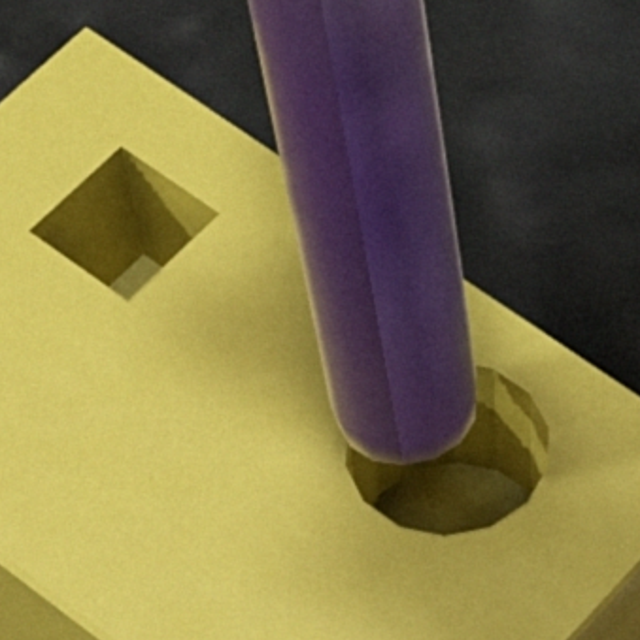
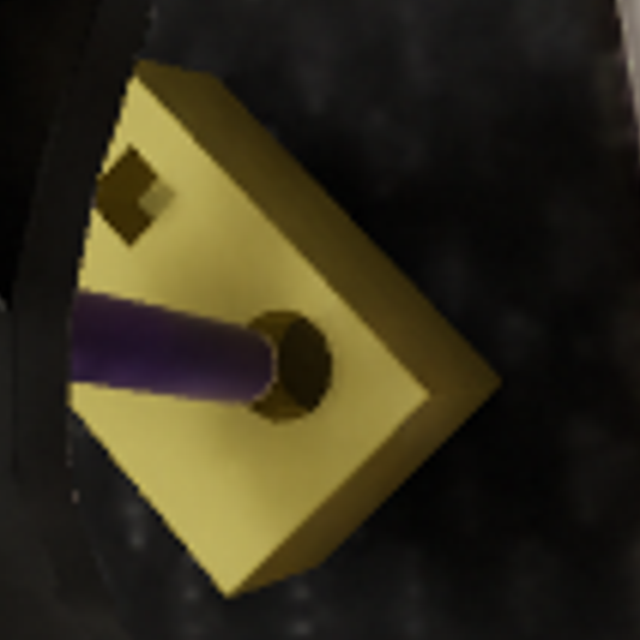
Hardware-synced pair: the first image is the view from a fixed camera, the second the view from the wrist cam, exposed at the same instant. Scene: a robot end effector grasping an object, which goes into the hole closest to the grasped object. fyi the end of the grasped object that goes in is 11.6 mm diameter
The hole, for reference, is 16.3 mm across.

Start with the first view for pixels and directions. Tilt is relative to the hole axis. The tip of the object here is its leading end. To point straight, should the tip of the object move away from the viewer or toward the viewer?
away
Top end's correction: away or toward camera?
toward
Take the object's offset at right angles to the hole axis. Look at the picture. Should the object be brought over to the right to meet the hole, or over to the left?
right
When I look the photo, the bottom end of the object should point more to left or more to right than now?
left
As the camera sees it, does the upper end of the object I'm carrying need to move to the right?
Yes
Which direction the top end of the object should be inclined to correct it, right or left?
It should be inclined to the right.
